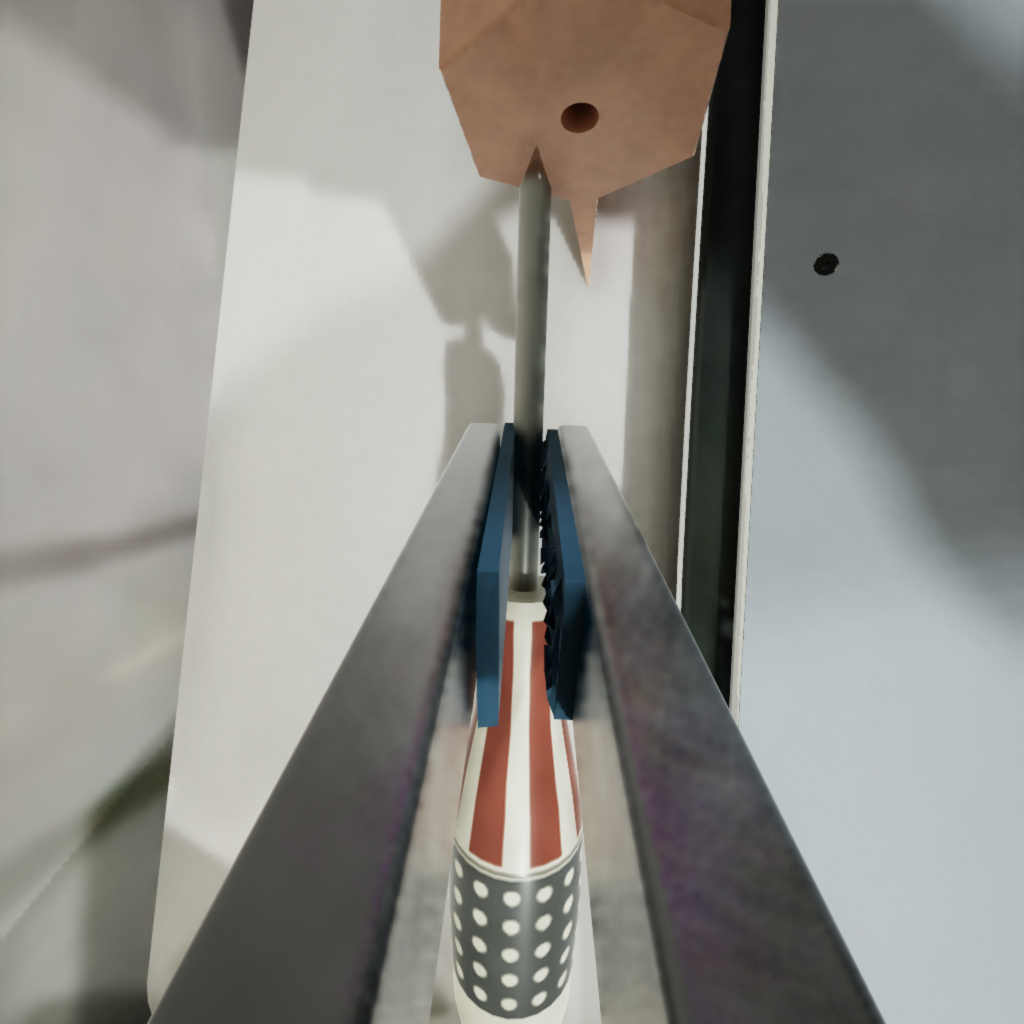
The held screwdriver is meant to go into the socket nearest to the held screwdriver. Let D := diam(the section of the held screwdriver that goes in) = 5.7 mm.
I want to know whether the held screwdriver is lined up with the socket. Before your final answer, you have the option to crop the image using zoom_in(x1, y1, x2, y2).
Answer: zoom_in(420, 50, 710, 340)
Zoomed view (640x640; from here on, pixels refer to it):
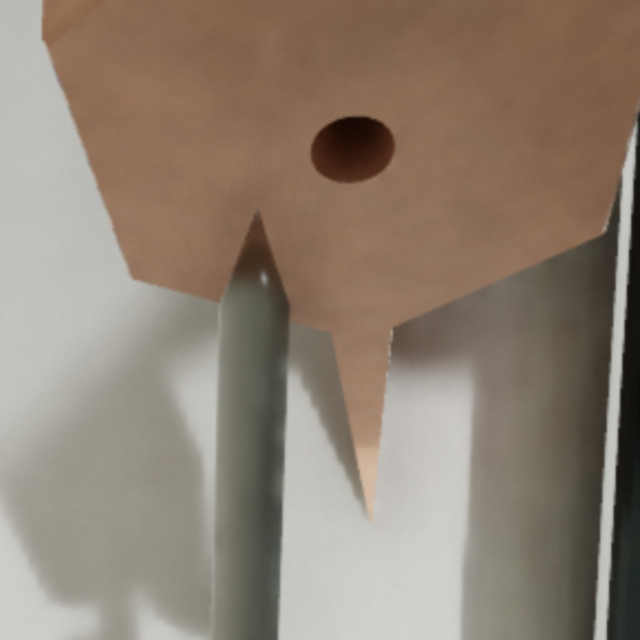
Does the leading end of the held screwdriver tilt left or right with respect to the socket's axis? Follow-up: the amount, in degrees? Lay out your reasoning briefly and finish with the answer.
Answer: Leading end at [257, 207]
20 mm back along its center line: [247, 487]
If it were straight, that would be at [249, 471]
The difference has a component of 2.3 px left
At about 12.65 px/mm, that's 2.3 / 12.65 = 0.2 mm
Its rear end leans asin(0.2 / 20) = 1° that way, so its leading end points right
So: 1° right
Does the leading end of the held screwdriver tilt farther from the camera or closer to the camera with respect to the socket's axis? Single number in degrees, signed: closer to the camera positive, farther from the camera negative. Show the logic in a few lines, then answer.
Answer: Leading end at [257, 207]
20 mm back along its center line: [247, 487]
If it were straight, that would be at [249, 471]
The difference has a component of 19.6 px farther from the camera
At about 6.24 px/mm, that's 19.6 / 6.24 = 3.1 mm
Its rear end leans asin(3.1 / 20) = 9° that way, so its leading end points closer to the camera
So: 9
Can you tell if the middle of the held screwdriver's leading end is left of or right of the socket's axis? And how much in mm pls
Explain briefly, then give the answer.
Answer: Leading end at [257, 207], socket at [352, 150]
Gap along the axis ≈ 4.3 mm
Pushed straight in, it lands at [259, 150]
Its miss has a component of 93.0 px left
Scale that way ≈ 13.09 px/mm
Offset = 93.0 / 13.09 = 7.1 mm
So: 7.1 mm left
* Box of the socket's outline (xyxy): [310, 116, 394, 183]
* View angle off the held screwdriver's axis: 63°
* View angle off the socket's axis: 52°
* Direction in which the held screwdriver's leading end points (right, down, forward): [0.03, -0.98, -0.19]
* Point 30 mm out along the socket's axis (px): [338, 547]
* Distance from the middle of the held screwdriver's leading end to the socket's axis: 7.1 mm
